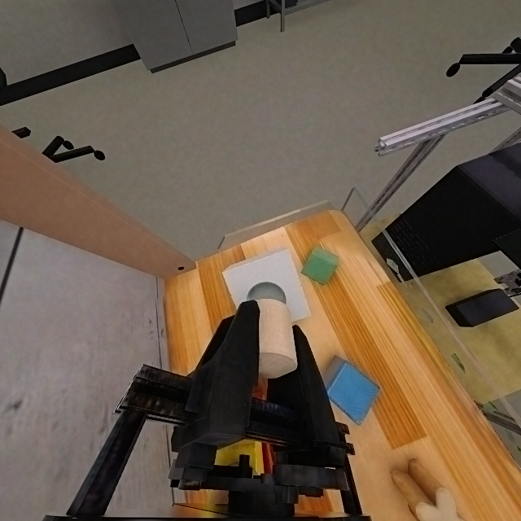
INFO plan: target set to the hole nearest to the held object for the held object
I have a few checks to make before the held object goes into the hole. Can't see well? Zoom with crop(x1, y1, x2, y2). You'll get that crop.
crop(180, 240, 330, 390)
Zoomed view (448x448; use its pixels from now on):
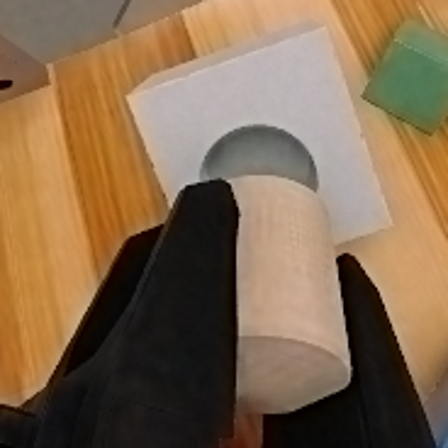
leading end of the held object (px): x=259, y=220
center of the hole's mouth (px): x=258, y=182
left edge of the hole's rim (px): x=198, y=184
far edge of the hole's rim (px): x=260, y=238
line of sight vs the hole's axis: 21.7°
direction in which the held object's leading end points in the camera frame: [0.03, -0.58, 0.81]
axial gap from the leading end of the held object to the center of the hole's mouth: 20.2 mm
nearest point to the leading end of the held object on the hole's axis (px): x=259, y=219
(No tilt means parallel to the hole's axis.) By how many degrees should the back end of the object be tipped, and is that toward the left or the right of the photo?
1.9°, toward the right.
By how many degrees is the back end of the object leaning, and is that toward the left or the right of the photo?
1.9°, toward the left.
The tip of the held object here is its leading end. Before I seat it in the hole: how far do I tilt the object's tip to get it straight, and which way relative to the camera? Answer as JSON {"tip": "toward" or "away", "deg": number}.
{"tip": "away", "deg": 27.7}
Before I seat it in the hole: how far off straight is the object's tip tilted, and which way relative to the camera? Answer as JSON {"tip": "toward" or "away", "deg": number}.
{"tip": "toward", "deg": 27.7}
